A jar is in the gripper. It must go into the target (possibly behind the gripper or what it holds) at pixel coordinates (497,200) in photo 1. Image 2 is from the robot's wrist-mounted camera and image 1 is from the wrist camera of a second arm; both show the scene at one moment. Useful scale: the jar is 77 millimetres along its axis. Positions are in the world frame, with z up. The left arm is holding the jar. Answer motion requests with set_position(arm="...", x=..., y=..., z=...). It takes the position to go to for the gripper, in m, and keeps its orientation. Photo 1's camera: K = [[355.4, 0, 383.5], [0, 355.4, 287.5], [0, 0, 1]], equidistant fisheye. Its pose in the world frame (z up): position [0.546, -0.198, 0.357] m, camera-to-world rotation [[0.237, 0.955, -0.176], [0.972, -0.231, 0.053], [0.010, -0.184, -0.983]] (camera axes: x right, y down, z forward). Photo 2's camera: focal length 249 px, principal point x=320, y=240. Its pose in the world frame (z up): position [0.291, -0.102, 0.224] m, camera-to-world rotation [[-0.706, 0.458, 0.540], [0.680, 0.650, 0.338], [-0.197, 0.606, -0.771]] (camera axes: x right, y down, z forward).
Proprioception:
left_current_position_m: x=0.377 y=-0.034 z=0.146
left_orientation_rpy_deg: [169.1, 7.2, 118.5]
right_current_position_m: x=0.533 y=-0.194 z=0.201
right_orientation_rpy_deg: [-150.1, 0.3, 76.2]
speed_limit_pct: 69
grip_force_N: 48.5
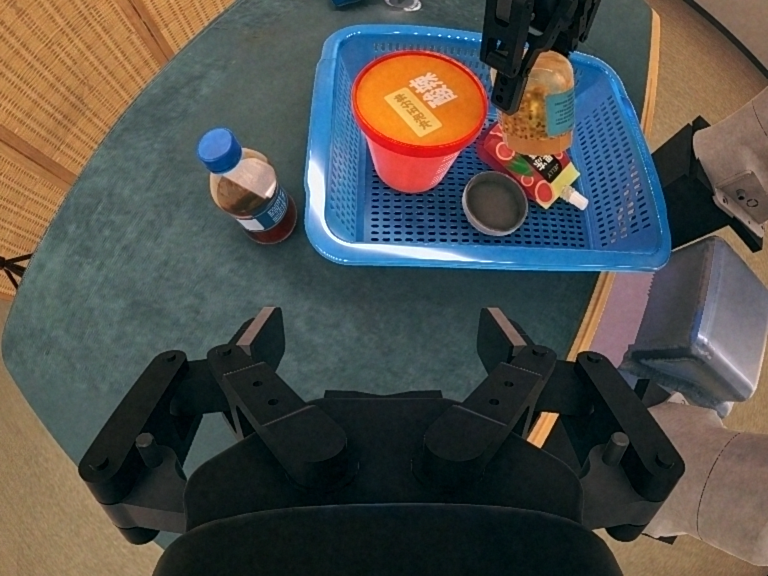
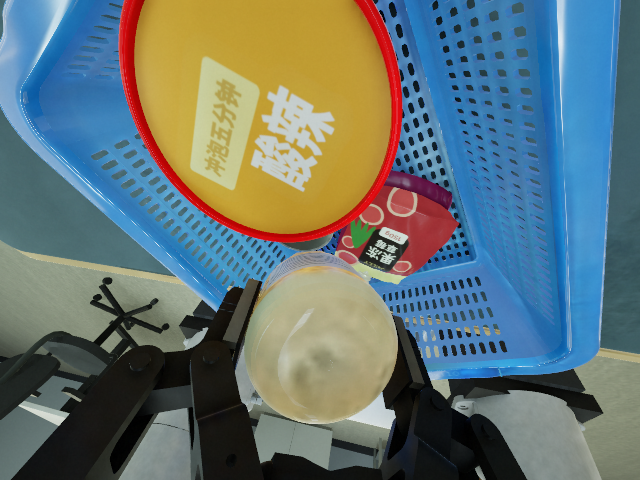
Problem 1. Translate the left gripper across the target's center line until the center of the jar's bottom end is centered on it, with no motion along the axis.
set_position(arm="left", x=0.399, y=-0.057, z=0.146)

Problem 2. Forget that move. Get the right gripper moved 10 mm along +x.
set_position(arm="right", x=0.543, y=-0.194, z=0.201)
